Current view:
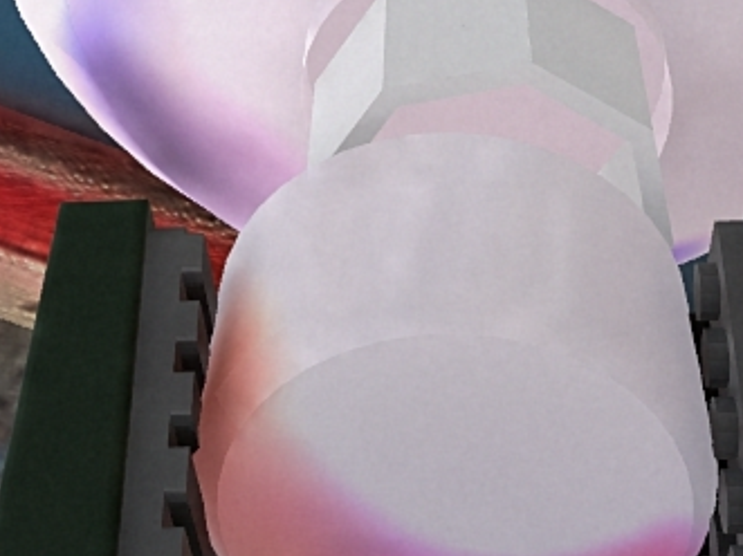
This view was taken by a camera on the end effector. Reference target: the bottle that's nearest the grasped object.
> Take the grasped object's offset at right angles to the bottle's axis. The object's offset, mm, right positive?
-2.5 mm

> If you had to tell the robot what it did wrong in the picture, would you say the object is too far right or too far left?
I'd say it's too far left.

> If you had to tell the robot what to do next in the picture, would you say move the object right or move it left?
I'd say move it right.

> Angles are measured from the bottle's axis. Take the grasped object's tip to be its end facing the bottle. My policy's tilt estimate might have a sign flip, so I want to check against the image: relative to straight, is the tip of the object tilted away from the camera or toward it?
The tip is tilted away from the camera.

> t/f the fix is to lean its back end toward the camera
false

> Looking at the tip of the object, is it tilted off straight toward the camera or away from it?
Away

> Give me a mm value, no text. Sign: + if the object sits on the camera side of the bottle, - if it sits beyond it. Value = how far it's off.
-3.7

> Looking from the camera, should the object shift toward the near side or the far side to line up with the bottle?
Near side
